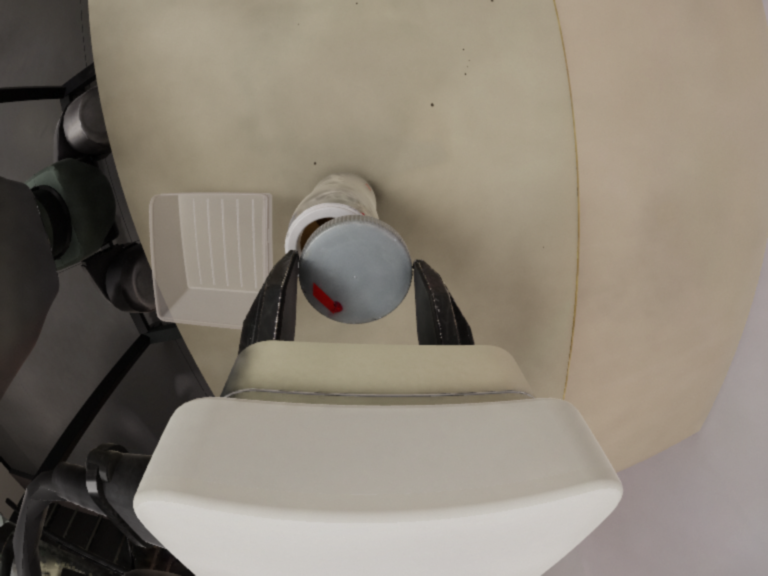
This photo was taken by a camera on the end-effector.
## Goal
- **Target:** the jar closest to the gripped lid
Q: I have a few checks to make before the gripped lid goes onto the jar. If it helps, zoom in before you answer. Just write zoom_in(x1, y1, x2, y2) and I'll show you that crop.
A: zoom_in(240, 160, 460, 380)
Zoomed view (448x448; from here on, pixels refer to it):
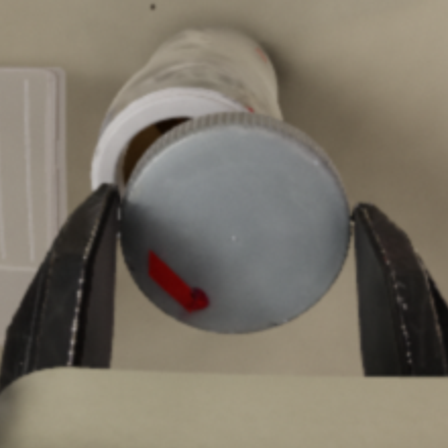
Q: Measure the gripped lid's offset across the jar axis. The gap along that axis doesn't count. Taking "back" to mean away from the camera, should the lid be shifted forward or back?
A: forward
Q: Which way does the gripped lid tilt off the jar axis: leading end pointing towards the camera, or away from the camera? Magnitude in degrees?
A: Towards, 1°
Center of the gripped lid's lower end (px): (235, 220)
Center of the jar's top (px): (183, 184)
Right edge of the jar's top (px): (273, 199)
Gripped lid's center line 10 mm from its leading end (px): (234, 239)
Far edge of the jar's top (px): (171, 266)
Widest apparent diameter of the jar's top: 180 px
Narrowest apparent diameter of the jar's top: 170 px
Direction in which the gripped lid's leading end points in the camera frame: [-0.07, -0.45, 0.89]
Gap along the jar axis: 13.3 mm
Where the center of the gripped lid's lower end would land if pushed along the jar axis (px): (236, 199)
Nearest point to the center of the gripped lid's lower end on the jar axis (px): (177, 204)
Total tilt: 1°
